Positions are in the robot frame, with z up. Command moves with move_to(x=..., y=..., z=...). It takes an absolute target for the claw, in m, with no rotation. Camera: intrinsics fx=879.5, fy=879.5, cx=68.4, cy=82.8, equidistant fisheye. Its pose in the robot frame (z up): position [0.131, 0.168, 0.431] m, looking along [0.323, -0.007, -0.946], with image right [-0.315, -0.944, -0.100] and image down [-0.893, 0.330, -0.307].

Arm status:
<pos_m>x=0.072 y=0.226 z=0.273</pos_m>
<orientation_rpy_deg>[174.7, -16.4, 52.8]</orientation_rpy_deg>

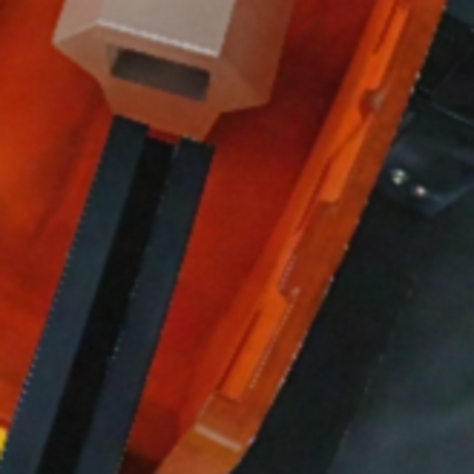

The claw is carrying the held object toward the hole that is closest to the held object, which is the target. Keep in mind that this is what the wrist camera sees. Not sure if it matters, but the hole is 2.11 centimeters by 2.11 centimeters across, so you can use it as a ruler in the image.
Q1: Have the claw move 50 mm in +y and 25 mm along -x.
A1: move_to(x=0.047, y=0.276, z=0.273)
